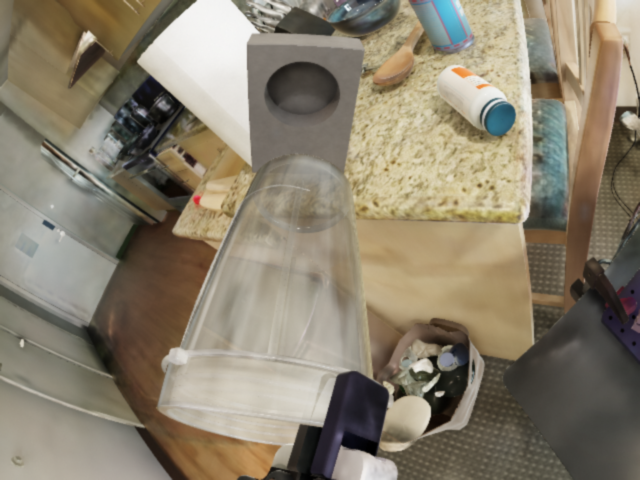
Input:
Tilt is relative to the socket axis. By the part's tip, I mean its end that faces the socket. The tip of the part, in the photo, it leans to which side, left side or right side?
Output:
right
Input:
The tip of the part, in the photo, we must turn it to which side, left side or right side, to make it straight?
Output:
left
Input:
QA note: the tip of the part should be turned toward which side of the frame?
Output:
Left
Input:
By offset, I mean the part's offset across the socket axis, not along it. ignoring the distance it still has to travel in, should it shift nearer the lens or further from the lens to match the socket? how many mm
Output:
further from the lens, 4 mm
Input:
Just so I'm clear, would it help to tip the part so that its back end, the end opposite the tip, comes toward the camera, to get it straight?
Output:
No
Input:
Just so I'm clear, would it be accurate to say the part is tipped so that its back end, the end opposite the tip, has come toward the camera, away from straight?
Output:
Yes
